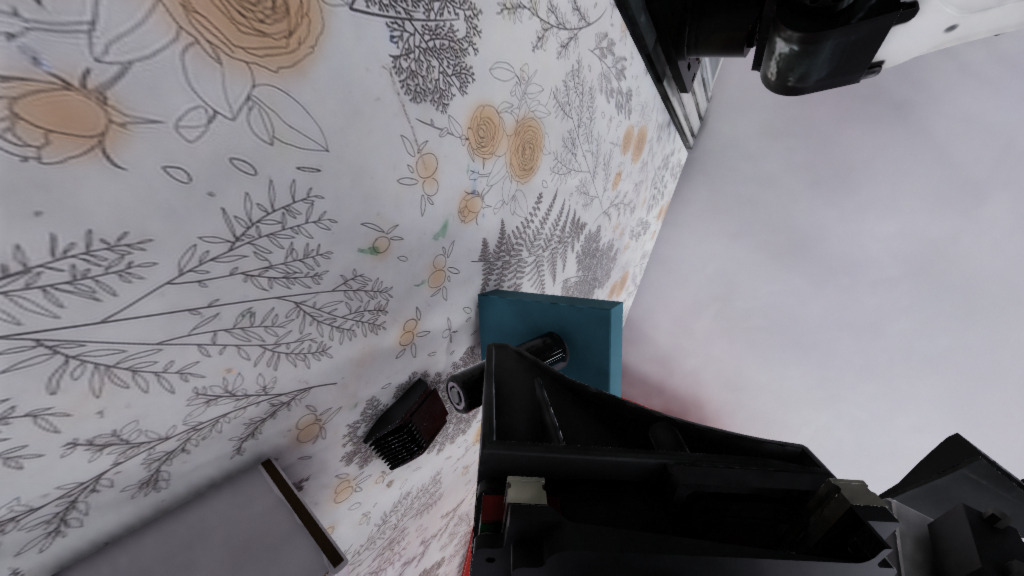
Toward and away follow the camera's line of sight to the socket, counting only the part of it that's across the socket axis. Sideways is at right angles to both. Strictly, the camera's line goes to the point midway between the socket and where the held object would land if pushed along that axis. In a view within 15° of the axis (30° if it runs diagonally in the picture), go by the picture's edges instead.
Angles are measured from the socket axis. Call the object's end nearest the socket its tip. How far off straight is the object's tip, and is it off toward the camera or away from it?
13°, toward the camera

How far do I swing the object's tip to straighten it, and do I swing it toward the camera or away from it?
13°, away from the camera

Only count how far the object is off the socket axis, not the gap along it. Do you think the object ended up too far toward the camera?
Yes

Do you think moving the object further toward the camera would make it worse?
Yes

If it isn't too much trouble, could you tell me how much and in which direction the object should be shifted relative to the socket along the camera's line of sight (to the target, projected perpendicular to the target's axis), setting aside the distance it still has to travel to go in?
6.7 mm away from the camera

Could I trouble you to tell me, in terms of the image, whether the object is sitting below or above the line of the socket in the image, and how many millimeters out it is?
Above, 1.4 mm

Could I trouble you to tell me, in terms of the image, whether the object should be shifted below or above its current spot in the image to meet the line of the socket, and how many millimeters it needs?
Below, 1.4 mm

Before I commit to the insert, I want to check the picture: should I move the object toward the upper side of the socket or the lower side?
Move it toward the lower side in the picture.
